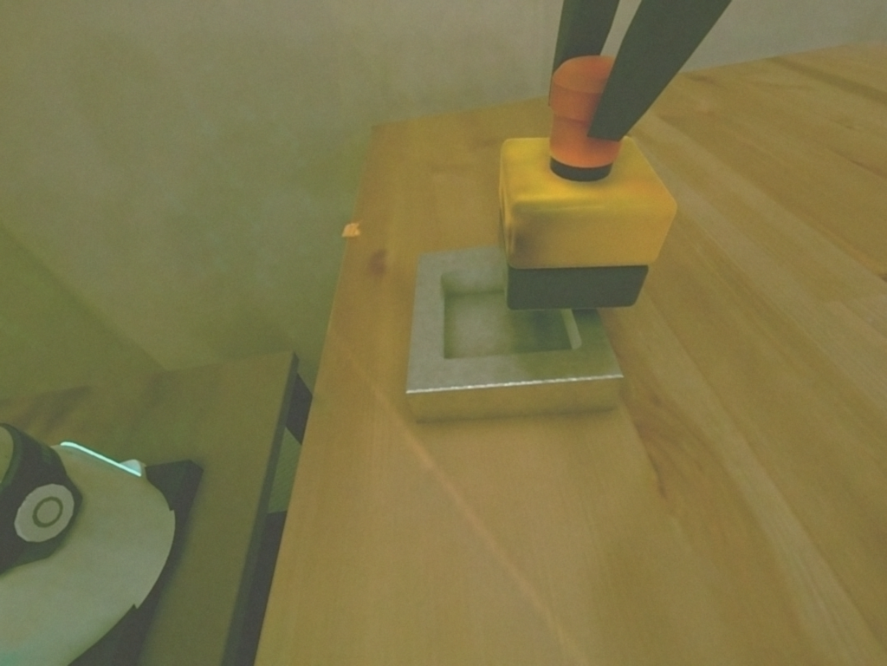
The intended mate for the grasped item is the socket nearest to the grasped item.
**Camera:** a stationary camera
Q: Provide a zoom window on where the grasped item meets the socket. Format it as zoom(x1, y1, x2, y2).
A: zoom(370, 0, 830, 460)
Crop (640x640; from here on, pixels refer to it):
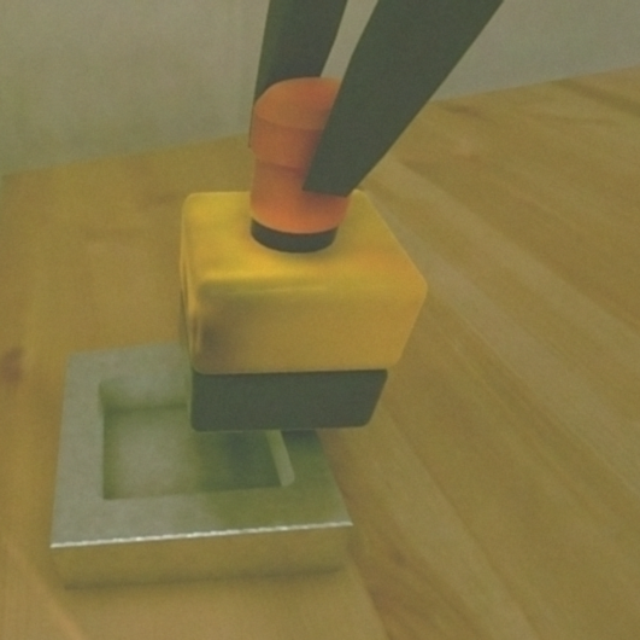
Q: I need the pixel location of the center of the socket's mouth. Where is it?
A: (184, 425)
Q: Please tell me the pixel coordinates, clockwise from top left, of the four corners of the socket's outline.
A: (98, 379), (257, 362), (297, 485), (95, 501)
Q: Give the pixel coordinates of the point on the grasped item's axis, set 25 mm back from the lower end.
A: (273, 328)
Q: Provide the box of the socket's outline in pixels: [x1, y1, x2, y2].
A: [95, 362, 297, 501]
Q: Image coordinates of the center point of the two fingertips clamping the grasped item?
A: (295, 168)
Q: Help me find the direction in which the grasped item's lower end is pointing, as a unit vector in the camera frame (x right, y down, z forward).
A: [0.08, 0.67, 0.74]
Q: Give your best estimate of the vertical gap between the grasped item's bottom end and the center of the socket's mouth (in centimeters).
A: 0.6
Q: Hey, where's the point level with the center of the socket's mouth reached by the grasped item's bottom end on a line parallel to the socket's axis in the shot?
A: (263, 388)
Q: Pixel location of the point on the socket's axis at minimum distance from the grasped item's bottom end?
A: (184, 414)
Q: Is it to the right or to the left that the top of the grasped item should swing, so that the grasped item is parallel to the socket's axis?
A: Left
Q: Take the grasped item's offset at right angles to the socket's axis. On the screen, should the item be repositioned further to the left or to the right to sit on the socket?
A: It should be repositioned further to the left.
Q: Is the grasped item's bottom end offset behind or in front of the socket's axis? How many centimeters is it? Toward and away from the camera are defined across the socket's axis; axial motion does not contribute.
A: 2.5 cm behind
